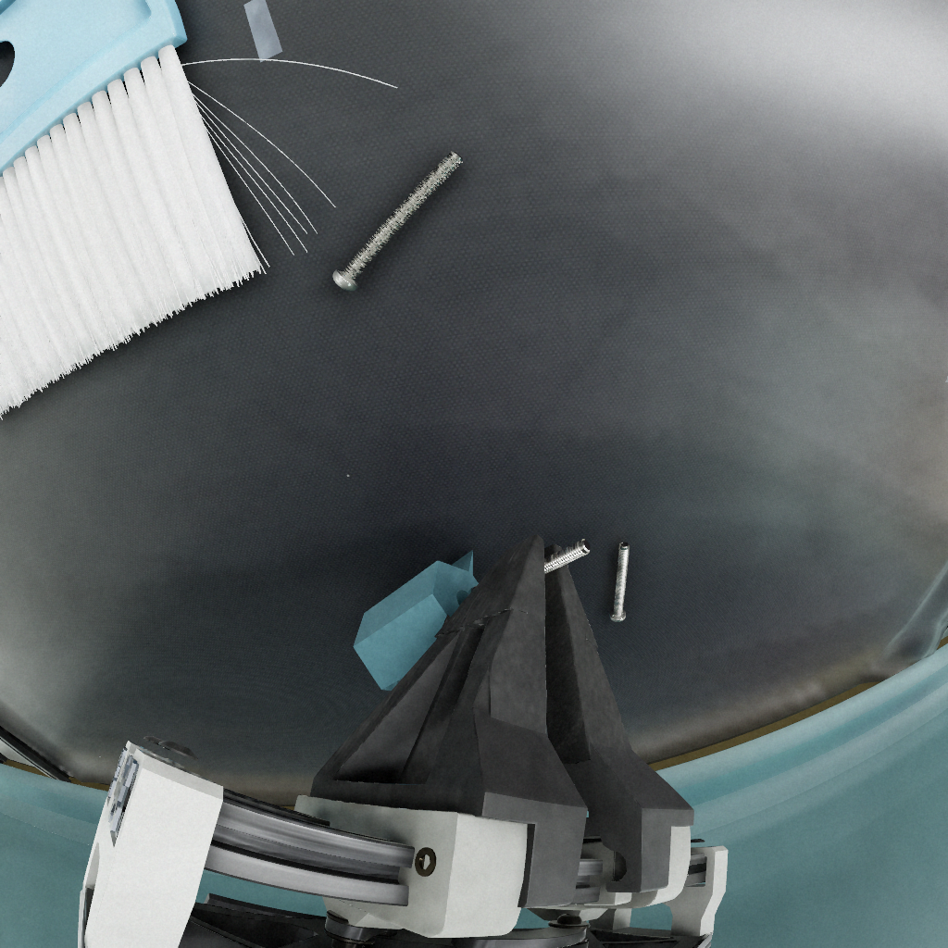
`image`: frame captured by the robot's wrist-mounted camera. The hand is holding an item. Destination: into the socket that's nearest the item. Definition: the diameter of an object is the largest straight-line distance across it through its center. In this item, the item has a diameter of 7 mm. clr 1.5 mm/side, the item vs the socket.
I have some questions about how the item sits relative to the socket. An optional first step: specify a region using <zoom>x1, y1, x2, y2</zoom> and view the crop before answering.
<zoom>410, 560, 510, 660</zoom>
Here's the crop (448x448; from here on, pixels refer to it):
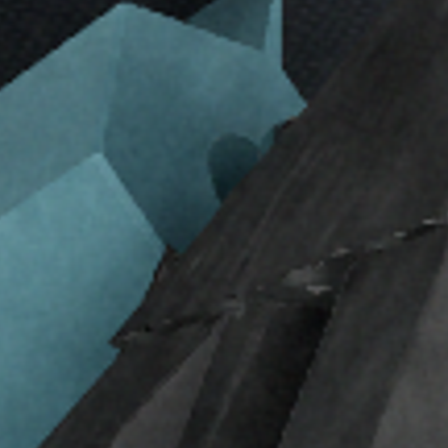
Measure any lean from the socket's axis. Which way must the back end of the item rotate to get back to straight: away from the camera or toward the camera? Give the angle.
Away from the camera, 16°
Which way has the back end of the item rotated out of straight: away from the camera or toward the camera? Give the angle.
Toward the camera, 16°
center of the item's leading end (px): [286, 176]
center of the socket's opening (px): [259, 197]
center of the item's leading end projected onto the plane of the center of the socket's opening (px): [256, 195]
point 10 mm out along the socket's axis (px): [371, 124]
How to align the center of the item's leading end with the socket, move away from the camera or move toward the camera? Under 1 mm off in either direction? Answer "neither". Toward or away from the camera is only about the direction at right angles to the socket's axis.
neither
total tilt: 17°
